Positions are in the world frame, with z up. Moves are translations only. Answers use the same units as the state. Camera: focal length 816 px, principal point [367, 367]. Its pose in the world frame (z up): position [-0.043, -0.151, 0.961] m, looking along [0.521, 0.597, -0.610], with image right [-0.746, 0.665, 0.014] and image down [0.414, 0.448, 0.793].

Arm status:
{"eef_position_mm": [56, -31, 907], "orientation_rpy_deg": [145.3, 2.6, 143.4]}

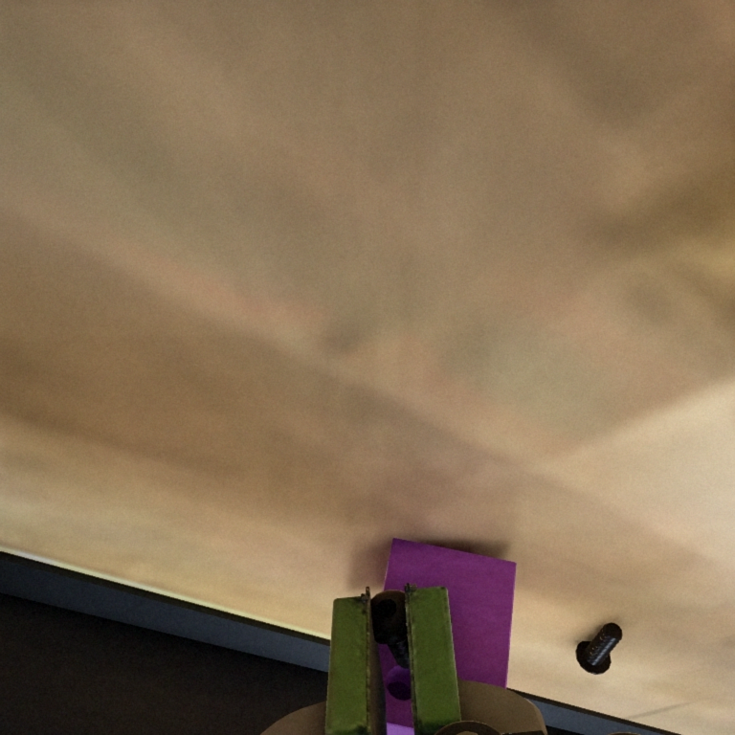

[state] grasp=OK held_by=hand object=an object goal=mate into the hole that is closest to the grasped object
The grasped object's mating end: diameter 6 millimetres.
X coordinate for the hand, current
56 mm
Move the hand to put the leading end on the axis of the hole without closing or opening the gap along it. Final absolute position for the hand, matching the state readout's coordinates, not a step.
[56, -31, 909]
